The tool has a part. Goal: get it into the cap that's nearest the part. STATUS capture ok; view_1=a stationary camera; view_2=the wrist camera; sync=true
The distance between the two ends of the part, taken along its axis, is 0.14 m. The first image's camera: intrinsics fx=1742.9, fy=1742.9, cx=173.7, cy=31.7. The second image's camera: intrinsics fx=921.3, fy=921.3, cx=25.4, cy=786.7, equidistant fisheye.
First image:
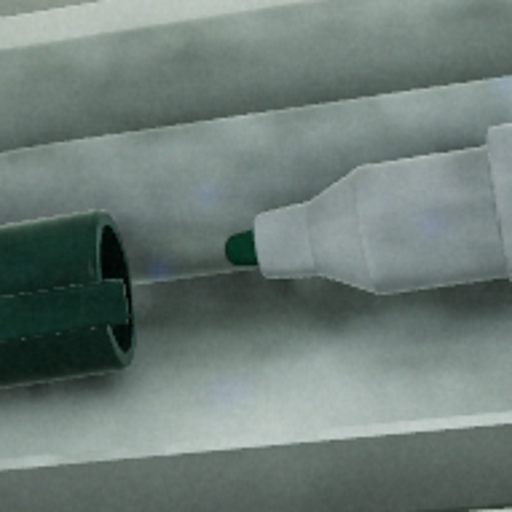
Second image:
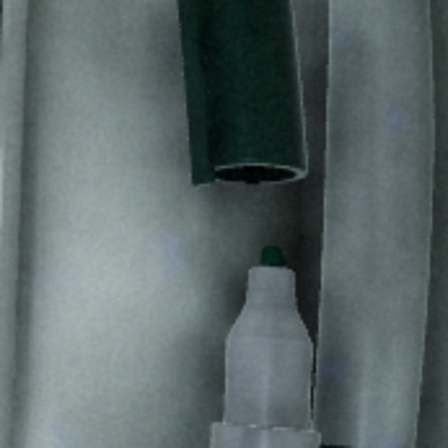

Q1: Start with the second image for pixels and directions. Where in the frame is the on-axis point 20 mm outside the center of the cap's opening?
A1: [259, 292]
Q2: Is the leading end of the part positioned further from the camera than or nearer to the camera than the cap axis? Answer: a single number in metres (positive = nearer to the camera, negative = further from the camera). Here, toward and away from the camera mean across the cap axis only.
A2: 0.0003
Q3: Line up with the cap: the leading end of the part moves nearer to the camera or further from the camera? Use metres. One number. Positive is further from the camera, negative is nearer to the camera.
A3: 0.0003
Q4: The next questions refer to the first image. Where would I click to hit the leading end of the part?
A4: [225, 252]
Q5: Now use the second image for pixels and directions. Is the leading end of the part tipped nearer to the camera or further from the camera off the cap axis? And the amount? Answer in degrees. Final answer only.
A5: 4° further
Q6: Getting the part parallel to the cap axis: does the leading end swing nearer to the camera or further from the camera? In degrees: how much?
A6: 4° nearer
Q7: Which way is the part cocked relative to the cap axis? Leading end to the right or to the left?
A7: Right
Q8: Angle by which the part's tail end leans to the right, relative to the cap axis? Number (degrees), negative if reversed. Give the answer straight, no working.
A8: -4
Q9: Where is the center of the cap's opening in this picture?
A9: [253, 174]
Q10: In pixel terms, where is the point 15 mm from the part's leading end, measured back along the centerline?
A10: [269, 335]
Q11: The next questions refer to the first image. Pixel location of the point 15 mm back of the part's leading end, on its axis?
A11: [361, 231]
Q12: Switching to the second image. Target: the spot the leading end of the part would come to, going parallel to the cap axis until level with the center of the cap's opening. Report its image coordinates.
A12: [268, 174]
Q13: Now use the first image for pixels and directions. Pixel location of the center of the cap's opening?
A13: [116, 288]
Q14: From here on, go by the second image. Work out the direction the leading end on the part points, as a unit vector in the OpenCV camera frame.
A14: [0.01, -0.92, -0.39]
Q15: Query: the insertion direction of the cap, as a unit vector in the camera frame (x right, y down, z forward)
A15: [-0.06, -0.90, -0.43]
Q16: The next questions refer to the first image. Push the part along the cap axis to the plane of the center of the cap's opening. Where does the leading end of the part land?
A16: [116, 269]
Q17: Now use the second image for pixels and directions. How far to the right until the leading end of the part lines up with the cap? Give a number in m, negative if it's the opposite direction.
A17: -0.0024
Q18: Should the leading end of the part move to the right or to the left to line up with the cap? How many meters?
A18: 0.0024 m left
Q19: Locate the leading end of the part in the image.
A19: [272, 246]
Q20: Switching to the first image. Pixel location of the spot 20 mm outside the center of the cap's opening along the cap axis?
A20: [298, 260]
